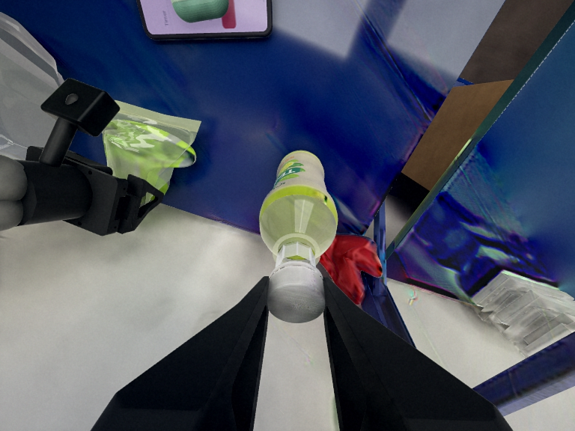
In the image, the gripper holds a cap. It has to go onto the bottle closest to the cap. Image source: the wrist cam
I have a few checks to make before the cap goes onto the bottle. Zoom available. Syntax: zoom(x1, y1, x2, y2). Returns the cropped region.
zoom(240, 230, 340, 330)
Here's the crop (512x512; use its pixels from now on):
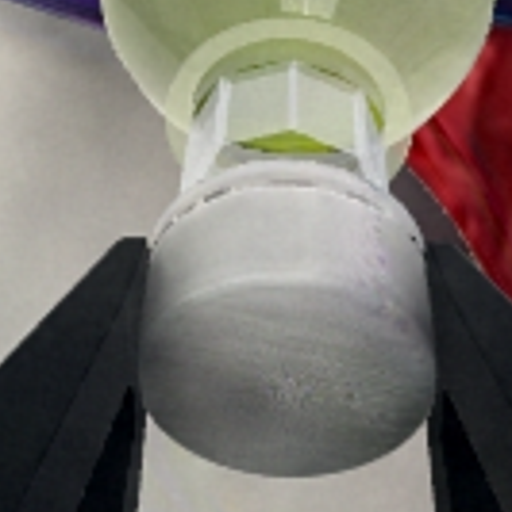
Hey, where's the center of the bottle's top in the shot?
[285, 202]
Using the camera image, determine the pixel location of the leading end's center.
[286, 265]
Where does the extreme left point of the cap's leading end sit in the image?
[149, 261]
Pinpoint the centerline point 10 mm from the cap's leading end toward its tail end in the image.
[286, 339]
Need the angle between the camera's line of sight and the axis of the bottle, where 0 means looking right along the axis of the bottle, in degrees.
43
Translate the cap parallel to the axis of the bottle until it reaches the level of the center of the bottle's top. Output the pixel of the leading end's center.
[288, 214]
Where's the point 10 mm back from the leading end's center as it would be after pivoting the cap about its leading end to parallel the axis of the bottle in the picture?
[285, 338]
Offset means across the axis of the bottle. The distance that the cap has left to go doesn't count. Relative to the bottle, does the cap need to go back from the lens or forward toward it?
Forward toward the lens, 1.8 mm.
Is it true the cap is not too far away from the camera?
No
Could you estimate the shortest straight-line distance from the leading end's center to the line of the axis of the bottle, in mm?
1.9
